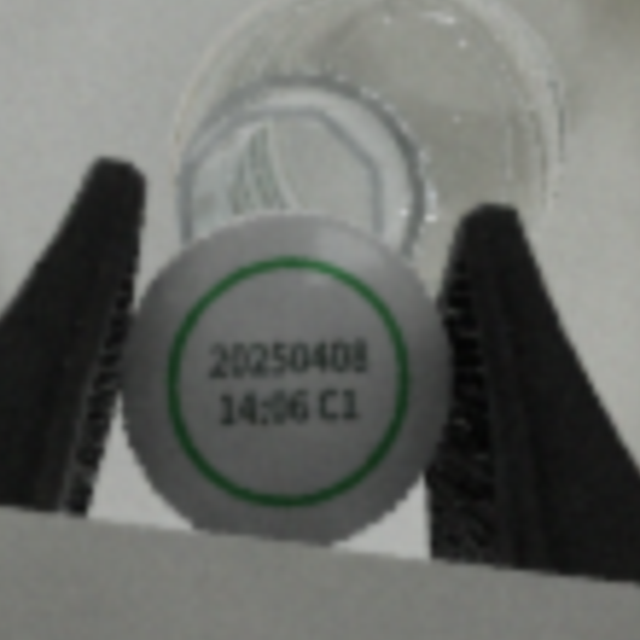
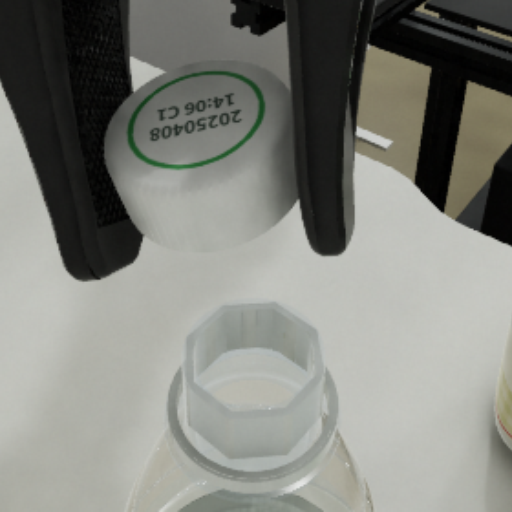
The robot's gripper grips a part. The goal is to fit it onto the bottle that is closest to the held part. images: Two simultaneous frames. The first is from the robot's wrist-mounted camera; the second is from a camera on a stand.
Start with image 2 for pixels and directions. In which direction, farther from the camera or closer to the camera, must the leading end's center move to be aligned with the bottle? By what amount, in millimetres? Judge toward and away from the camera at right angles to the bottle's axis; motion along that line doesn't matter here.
11.9 mm closer
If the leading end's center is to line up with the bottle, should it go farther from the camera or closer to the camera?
closer
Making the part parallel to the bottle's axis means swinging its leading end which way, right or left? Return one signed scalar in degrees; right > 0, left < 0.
-12.8
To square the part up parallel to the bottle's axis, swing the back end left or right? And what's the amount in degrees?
12.8° right
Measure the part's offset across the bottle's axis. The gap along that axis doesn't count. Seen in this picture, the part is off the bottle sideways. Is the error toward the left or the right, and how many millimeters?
Toward the left, 5.9 mm
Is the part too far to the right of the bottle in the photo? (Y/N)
N
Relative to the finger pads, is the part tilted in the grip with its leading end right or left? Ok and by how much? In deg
0.1° right
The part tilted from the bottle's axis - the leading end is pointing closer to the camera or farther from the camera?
farther
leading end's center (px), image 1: [281, 368]
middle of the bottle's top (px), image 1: [280, 210]
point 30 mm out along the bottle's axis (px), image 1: [225, 245]
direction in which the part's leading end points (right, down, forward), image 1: [-0.13, 0.17, 0.98]
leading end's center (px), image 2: [217, 178]
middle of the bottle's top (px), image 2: [253, 353]
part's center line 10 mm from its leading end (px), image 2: [202, 136]
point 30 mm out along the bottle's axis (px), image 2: [255, 224]
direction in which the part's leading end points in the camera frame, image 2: [0.20, 0.76, 0.62]
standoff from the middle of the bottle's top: 29.5 mm
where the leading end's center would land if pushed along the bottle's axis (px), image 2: [220, 301]
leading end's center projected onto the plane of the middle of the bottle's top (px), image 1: [327, 316]
